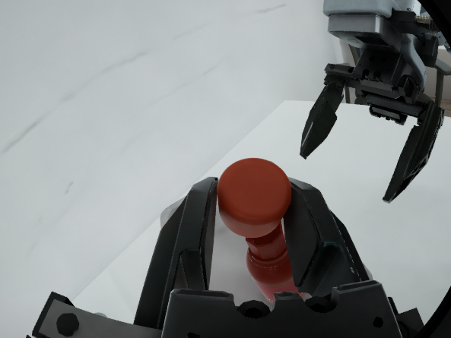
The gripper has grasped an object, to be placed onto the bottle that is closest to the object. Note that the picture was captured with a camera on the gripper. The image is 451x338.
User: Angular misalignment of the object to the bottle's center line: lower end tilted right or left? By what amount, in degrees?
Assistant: Left, 14°
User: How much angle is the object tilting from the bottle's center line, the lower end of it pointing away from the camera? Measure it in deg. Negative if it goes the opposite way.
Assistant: 24
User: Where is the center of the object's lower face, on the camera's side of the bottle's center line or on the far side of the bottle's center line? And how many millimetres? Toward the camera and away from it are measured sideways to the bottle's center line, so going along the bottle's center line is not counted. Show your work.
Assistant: Lower end at (251,207), bottle at (263,230)
Gap along the axis ≈ 35.9 mm
Pushed straight on, it lands at (267,246)
Its miss has a component of 16.2 px towards the camera
Scale that way ≈ 1.33 px/mm
Offset = 16.2 / 1.33 = 12.2 mm
Answer: Camera's side, 12.2 mm
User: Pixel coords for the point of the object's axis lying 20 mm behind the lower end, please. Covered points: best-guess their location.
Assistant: (255,186)
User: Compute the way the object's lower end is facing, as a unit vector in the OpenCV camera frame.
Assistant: [0.00, 0.57, 0.82]
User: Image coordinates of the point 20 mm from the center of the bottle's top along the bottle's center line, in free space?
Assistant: (255,209)
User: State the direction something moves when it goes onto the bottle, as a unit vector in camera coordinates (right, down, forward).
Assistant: [0.34, 0.76, 0.55]
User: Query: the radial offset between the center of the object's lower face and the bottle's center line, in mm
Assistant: 12.3 mm
